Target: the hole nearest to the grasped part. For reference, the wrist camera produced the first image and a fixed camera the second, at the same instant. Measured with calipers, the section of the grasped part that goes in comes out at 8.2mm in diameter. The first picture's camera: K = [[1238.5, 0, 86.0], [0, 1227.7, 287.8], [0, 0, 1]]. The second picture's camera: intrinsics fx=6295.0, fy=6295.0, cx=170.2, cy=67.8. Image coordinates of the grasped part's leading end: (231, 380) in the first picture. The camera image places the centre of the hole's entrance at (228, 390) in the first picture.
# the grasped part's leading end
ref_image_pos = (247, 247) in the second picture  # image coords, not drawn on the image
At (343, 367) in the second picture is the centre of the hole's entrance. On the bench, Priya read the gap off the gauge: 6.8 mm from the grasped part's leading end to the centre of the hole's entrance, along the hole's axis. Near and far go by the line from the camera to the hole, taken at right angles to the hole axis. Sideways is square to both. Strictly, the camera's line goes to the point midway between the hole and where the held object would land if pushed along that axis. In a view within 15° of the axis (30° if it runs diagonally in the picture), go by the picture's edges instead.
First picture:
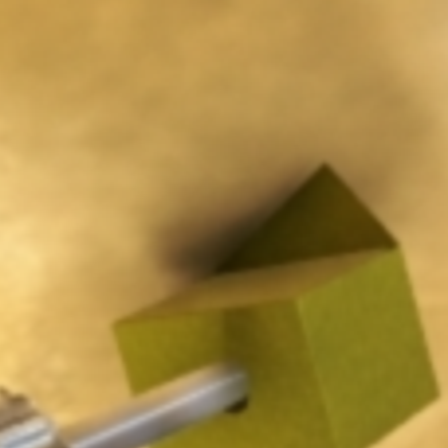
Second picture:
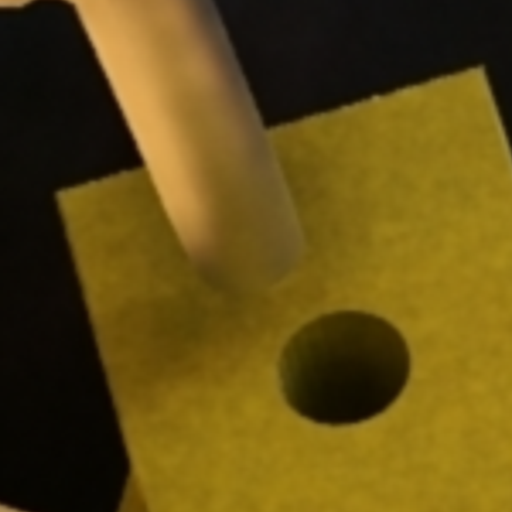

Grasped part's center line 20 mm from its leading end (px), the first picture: (159, 412)
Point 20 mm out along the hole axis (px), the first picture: (161, 428)
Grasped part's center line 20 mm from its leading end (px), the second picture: (184, 96)
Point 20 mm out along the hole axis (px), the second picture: (301, 215)
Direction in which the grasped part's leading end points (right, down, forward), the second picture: [0.22, 0.52, 0.83]
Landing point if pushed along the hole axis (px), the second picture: (262, 298)
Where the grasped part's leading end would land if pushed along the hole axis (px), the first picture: (253, 368)

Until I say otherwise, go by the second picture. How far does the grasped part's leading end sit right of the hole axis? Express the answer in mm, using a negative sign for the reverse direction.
-4.1

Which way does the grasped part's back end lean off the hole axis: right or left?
Left

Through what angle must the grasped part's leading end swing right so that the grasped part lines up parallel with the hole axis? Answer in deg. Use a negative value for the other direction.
-3.5

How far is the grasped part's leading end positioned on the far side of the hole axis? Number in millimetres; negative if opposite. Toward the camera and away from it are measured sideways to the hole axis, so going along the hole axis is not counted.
7.1

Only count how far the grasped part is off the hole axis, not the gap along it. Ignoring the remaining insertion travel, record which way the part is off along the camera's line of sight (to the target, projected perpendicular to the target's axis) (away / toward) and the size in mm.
Away, 7.1 mm
